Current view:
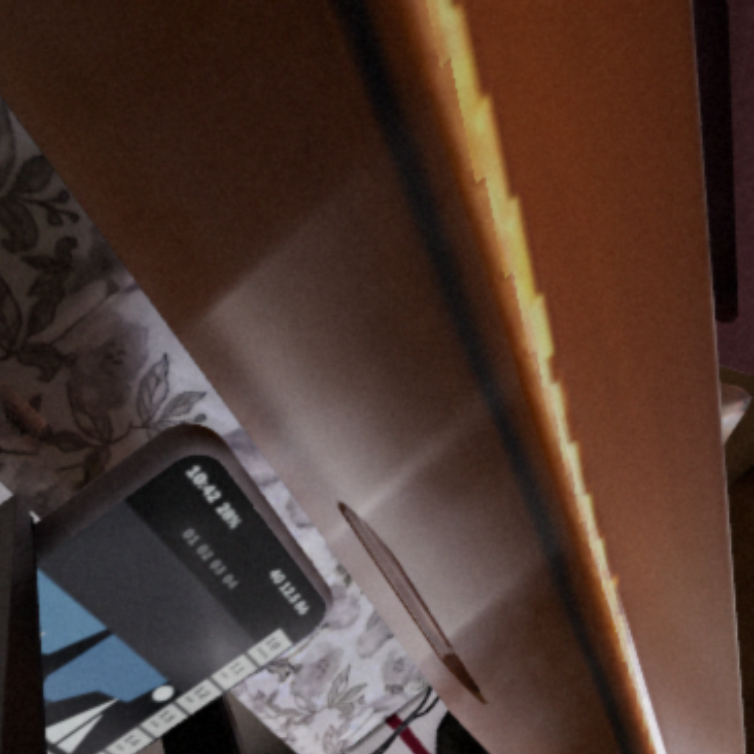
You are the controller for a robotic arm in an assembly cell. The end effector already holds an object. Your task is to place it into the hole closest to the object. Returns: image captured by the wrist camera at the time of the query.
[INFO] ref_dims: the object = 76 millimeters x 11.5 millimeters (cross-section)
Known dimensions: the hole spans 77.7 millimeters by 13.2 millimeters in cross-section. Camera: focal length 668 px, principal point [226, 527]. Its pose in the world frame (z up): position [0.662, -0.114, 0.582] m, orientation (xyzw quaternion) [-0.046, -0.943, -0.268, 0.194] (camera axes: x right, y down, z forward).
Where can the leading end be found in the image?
[281, 519]
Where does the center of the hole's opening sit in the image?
[704, 181]
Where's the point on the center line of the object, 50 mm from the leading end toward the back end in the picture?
[121, 631]
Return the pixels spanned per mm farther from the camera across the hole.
3.9
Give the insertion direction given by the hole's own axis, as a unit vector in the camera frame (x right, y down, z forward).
[0.77, -0.64, -0.01]
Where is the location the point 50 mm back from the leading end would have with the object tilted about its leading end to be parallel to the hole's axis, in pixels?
[127, 646]
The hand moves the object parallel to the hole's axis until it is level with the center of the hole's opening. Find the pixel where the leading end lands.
[649, 214]
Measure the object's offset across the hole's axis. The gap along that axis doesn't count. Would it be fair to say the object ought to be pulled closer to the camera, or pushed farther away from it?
pulled
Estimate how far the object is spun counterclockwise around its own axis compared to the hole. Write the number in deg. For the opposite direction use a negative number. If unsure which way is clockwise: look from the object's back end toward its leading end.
1
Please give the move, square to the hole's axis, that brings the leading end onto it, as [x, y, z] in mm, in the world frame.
[5.9, -8.6, 15.1]
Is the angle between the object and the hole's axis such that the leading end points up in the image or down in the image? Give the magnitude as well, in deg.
Down, 4°
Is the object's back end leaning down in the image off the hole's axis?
No
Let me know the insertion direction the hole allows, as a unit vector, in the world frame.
[-0.83, -0.56, 0.00]
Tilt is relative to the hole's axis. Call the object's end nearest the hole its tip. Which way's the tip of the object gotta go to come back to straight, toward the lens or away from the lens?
Away
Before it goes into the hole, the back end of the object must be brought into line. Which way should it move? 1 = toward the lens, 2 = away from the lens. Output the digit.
1
